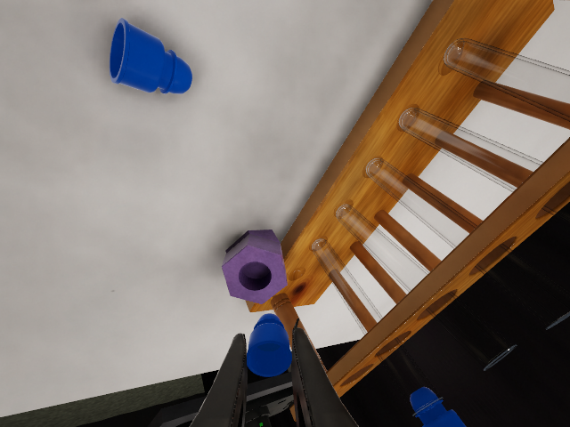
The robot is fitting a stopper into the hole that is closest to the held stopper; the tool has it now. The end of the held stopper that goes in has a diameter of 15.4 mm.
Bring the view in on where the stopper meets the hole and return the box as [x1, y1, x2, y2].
[210, 220, 350, 360]
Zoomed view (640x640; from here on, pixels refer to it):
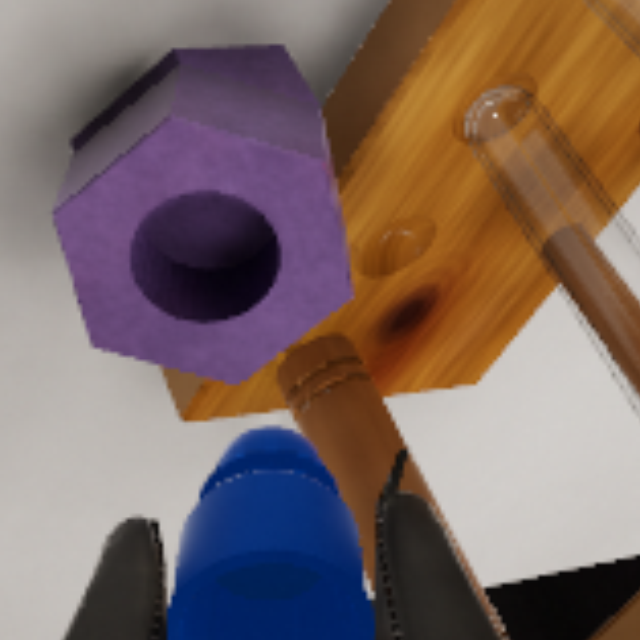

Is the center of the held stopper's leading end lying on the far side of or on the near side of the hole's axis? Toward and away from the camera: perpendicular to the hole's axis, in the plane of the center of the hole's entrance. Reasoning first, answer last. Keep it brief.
Leading end at (269, 458), hole at (205, 258)
Gap along the axis ≈ 31.5 mm
Pushed straight in, it lands at (271, 276)
Its miss has a component of 15.7 px to the far side
Scale that way ≈ 7.34 px/mm
Offset = 15.7 / 7.34 = 2.1 mm
Answer: far side
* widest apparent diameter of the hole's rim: 151 px
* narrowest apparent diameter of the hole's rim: 131 px
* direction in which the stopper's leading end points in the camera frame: [-0.06, -0.29, 0.96]
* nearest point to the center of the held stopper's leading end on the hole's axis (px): (185, 437)
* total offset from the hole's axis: 8.2 mm
